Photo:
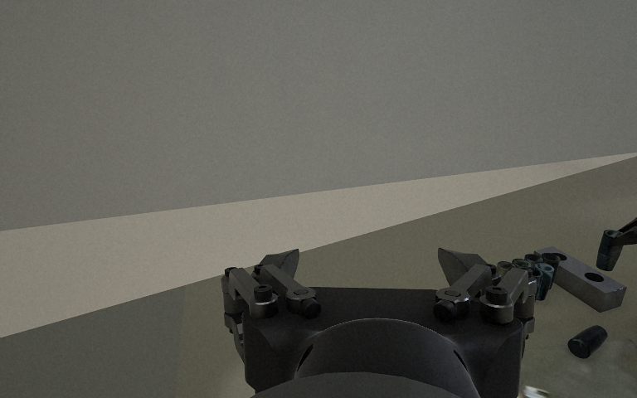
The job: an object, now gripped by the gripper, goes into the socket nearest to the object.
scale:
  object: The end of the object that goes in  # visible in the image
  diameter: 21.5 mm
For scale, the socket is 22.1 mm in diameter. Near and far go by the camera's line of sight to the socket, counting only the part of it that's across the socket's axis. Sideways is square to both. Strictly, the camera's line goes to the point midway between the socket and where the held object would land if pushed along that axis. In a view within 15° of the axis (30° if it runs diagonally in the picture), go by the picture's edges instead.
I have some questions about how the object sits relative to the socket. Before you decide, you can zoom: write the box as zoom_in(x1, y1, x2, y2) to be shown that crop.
zoom_in(537, 210, 637, 310)
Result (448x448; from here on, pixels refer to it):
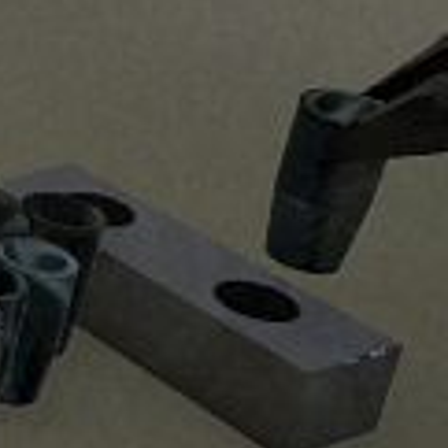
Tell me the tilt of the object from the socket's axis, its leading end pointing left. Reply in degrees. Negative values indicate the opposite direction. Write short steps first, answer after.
Leading end at (302, 256)
50 mm back along its center line: (347, 114)
If it were straight, that would be at (345, 112)
The difference has a component of 2.8 px right
At about 4.4 px/mm, that's 2.8 / 4.4 = 0.6 mm
Its rear end leans asin(0.6 / 50) = 1° that way, so its leading end points left
Final answer: 1
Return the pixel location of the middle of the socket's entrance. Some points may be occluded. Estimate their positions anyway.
(256, 301)
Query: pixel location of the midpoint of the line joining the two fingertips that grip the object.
(328, 138)
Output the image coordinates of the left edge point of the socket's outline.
(214, 288)
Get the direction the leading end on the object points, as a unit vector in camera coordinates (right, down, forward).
[0.06, 0.91, 0.41]
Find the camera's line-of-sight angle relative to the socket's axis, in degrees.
60
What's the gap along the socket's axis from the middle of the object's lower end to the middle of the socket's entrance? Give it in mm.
26.4 mm
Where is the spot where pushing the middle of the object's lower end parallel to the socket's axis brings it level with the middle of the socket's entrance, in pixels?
(280, 327)
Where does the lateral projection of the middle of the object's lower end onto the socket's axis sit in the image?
(277, 231)
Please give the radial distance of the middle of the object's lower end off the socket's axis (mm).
13.8
